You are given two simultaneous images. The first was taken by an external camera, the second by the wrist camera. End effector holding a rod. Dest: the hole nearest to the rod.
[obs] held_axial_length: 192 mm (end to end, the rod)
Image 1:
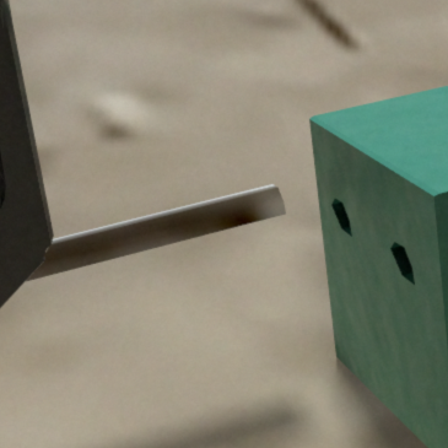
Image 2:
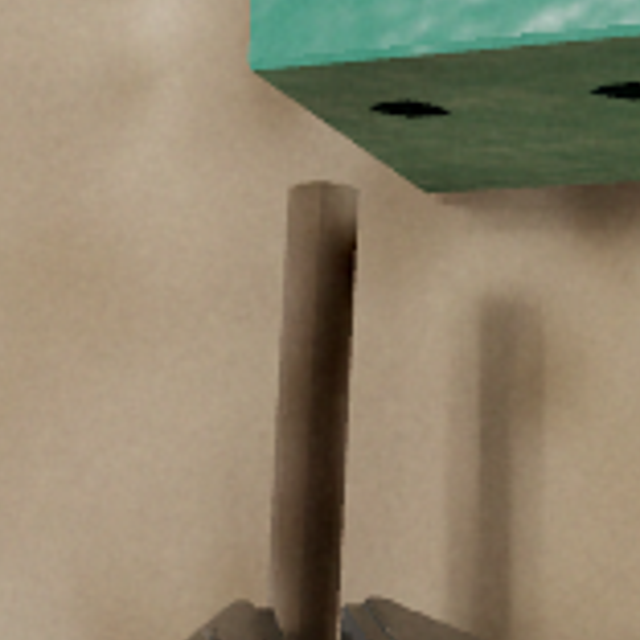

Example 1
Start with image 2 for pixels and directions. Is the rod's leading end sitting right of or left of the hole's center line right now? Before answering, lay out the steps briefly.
Leading end at (326, 186), hole at (405, 109)
Gap along the axis ≈ 5.5 mm
Pushed straight in, it lands at (330, 106)
Its miss has a component of 75.3 px left
Scale that way ≈ 14.9 px/mm
Offset = 75.3 / 14.9 = 5.1 mm
=> left
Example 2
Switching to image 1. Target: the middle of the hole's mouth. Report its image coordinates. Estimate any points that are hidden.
(340, 214)
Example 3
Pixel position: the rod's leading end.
(278, 198)
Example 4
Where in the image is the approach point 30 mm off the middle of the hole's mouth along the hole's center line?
(83, 279)
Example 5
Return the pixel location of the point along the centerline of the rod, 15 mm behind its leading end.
(154, 230)
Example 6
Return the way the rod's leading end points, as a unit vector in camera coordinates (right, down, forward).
[0.93, -0.20, 0.30]
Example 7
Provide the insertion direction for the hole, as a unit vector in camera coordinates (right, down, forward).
[0.93, -0.20, 0.31]
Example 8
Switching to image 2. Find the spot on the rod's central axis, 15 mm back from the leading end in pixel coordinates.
(313, 409)
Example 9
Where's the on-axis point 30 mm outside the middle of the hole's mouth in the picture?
(384, 556)
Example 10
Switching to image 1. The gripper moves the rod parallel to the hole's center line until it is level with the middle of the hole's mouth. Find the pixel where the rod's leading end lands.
(322, 188)
